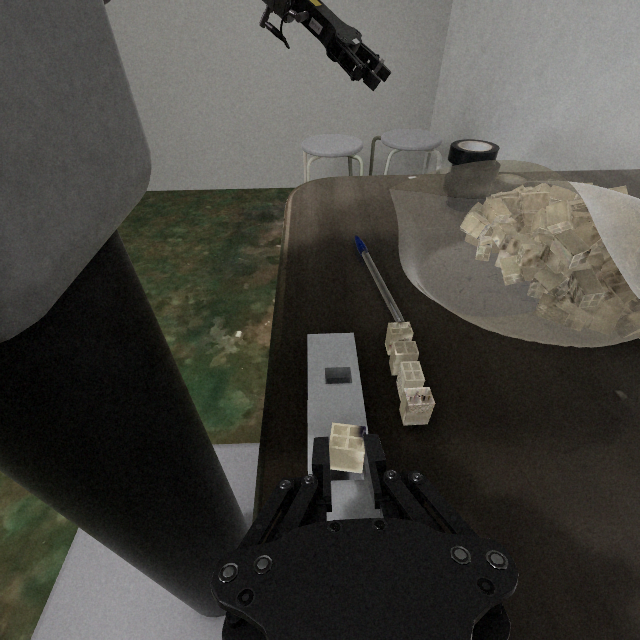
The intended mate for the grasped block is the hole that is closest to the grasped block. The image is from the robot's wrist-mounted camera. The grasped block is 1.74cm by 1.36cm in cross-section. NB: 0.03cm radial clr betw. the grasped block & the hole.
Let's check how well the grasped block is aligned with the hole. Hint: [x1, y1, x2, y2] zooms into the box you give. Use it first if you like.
[310, 400, 410, 500]
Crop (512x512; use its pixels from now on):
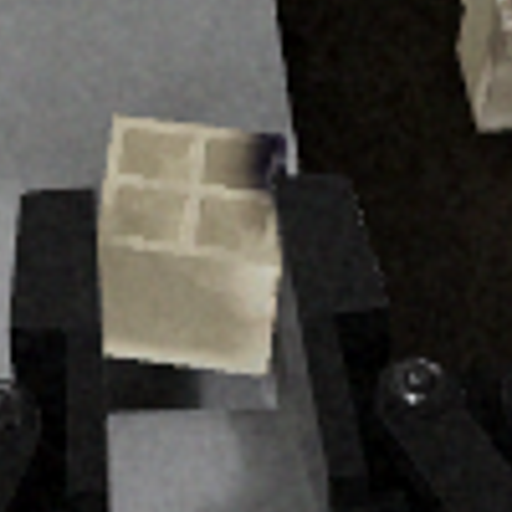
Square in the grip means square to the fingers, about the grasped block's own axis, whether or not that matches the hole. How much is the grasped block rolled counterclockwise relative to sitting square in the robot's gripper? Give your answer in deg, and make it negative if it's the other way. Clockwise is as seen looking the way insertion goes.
-9
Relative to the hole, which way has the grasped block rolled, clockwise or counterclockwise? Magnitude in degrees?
10° clockwise
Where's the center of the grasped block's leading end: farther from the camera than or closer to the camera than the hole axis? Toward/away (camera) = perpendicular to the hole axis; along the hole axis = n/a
Farther
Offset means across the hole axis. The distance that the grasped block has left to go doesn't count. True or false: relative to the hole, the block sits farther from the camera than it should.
True
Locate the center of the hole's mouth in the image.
(185, 343)
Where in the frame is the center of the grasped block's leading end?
(188, 301)
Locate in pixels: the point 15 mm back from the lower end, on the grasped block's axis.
(192, 233)
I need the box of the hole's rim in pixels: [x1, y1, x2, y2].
[99, 277, 277, 413]
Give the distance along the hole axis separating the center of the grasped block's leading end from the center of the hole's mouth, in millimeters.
6.4
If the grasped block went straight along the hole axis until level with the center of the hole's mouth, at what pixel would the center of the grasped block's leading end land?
(185, 329)
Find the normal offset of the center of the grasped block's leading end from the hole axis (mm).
1.6
